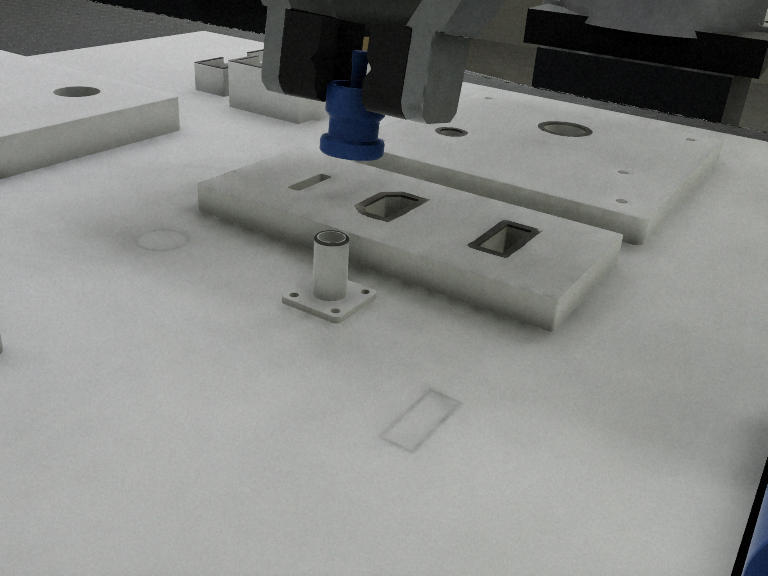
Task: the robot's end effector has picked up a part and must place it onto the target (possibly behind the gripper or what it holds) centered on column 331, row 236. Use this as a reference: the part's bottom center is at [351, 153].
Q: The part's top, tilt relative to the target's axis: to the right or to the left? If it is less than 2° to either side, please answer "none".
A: Right

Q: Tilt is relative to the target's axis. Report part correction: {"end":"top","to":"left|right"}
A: {"end":"top","to":"left"}

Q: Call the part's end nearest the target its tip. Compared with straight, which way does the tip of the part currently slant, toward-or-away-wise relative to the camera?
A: Toward the camera

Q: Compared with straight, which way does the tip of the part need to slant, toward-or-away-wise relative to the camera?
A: Away from the camera

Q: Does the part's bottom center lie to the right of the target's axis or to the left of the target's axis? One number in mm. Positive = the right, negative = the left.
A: 3.8

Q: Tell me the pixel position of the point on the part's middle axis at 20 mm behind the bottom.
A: [360, 61]

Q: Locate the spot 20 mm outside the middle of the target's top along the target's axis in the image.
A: [334, 155]

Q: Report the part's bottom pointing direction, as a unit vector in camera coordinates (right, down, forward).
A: [-0.11, 0.92, 0.37]

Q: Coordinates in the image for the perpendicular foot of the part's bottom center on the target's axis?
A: [334, 154]

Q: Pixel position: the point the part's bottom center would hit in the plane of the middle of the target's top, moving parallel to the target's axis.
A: [347, 235]
